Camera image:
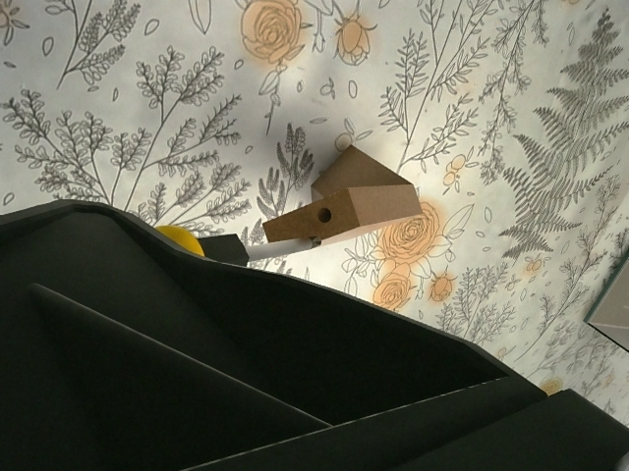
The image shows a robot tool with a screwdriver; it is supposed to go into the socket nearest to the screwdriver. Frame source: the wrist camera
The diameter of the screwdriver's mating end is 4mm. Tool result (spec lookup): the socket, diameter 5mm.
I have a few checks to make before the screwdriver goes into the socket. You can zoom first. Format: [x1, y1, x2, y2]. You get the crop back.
[270, 170, 390, 290]
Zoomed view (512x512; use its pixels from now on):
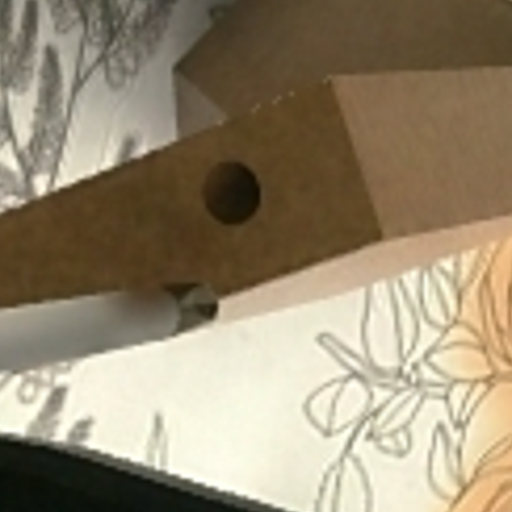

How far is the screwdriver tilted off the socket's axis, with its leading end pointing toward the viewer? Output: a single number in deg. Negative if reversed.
-1

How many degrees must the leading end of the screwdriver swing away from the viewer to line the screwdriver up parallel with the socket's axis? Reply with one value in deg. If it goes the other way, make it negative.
-1

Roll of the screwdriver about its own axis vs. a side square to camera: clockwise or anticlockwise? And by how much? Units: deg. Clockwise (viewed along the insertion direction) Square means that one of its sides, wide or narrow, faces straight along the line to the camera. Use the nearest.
anticlockwise, 8°

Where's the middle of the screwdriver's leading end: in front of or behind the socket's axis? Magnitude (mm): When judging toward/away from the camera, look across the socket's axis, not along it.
behind, 1.4 mm

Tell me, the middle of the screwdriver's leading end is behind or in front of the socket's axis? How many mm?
behind, 1.4 mm

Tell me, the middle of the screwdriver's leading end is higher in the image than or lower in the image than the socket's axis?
lower

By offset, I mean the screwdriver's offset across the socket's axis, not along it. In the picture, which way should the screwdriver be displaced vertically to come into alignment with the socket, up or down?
Up

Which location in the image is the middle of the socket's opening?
(231, 193)

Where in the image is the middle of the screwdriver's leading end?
(214, 303)

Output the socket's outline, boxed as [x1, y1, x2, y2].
[202, 160, 260, 225]

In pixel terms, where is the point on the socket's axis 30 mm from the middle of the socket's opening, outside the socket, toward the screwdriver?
(4, 225)

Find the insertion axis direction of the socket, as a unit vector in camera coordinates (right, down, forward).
[0.50, -0.10, 0.86]

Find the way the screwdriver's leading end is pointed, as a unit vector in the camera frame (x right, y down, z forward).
[0.49, -0.08, 0.87]

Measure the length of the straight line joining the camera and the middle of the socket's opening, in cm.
16.6 cm

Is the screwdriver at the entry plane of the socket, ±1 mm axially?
no

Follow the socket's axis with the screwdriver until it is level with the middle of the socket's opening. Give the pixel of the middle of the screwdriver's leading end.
(235, 298)
